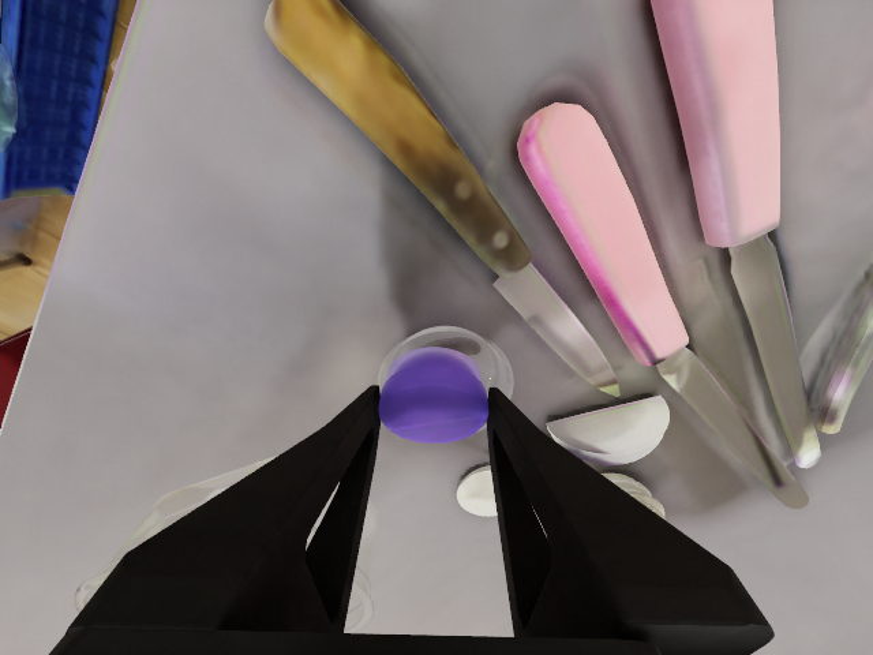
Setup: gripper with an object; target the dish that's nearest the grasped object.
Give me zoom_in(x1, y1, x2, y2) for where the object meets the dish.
zoom_in(330, 240, 590, 500)
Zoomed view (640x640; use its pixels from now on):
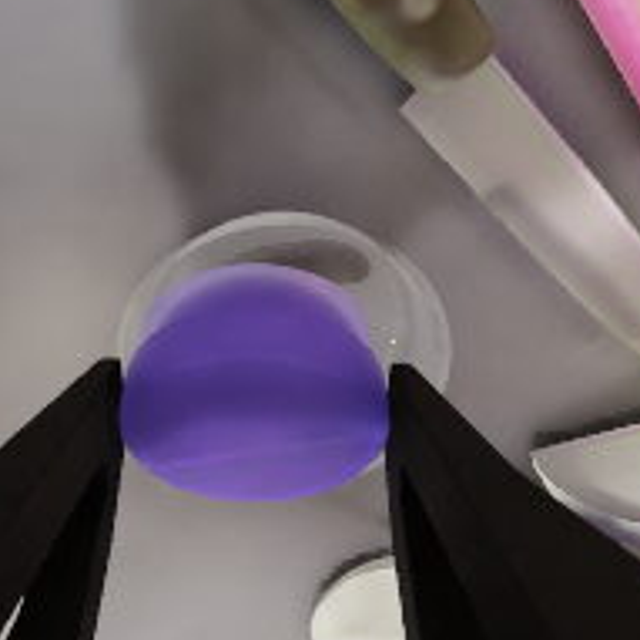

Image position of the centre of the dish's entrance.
(283, 365)

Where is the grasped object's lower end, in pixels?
(256, 340)

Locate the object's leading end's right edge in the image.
(369, 340)

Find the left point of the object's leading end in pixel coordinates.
(144, 341)

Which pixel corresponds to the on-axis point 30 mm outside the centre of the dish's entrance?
(290, 493)

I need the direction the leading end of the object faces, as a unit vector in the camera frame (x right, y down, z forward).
[0.02, -0.68, 0.73]

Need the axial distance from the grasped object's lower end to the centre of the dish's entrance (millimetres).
6.5 mm

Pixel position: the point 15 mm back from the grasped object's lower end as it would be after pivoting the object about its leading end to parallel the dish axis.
(256, 400)

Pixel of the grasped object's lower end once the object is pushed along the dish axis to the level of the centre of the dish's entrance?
(256, 318)

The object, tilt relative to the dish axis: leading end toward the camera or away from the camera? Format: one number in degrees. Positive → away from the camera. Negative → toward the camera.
-17

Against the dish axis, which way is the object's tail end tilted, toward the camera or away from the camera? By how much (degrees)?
Away, 17°

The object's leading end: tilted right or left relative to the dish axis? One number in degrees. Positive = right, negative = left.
2

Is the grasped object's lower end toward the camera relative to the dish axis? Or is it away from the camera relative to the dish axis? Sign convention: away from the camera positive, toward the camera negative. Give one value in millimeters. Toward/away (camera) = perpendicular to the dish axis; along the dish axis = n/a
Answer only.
-10.1

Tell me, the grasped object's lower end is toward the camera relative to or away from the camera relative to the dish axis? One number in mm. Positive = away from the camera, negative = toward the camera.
-10.1
